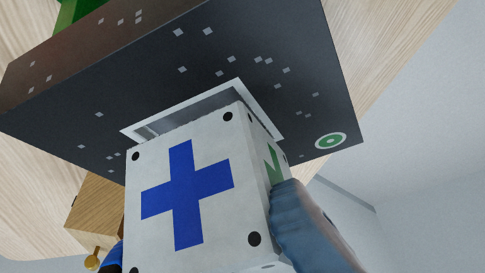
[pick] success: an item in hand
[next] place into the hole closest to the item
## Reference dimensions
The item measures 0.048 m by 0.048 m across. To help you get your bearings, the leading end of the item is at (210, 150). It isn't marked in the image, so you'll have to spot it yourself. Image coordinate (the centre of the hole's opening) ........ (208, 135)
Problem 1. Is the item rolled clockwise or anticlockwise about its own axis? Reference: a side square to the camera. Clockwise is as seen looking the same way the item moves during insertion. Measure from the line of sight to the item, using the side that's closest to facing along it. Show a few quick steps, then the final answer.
Across its leading end, its midline runs from (161, 169) to (265, 128)
Square to the camera, that would run from (151, 159) to (269, 140)
So it's rolled about 24° anticlockwise
So: Anticlockwise
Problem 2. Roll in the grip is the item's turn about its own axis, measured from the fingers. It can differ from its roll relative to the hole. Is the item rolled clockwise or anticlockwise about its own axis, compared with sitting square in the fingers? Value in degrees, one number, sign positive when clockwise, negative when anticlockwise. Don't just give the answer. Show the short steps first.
Across its leading end, its midline runs from (161, 169) to (265, 128)
Square in the fingers, that would run from (162, 170) to (265, 127)
So it's rolled about 1° clockwise
So: 1
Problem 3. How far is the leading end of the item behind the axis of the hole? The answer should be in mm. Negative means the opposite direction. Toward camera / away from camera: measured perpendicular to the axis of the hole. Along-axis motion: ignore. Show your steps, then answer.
Leading end at (210, 150), hole at (208, 135)
Gap along the axis ≈ 16.7 mm
Pushed straight in, it lands at (205, 116)
Its miss has a component of 18.7 px toward the viewer
Scale that way ≈ 1.21 px/mm
Offset = 18.7 / 1.21 = 15.5 mm
So: -15.5
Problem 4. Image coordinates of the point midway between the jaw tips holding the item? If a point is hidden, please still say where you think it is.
(207, 213)
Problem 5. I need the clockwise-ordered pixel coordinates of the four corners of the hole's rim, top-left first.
(132, 131), (233, 86), (274, 138), (190, 169)
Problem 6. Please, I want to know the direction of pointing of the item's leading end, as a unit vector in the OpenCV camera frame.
[-0.14, -0.76, 0.64]
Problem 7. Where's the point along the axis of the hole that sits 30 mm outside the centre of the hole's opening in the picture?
(217, 196)
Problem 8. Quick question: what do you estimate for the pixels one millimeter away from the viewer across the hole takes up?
1.1
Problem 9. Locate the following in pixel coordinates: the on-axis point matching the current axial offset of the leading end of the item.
(213, 167)
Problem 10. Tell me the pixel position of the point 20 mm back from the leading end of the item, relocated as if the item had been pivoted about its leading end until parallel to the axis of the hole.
(218, 198)
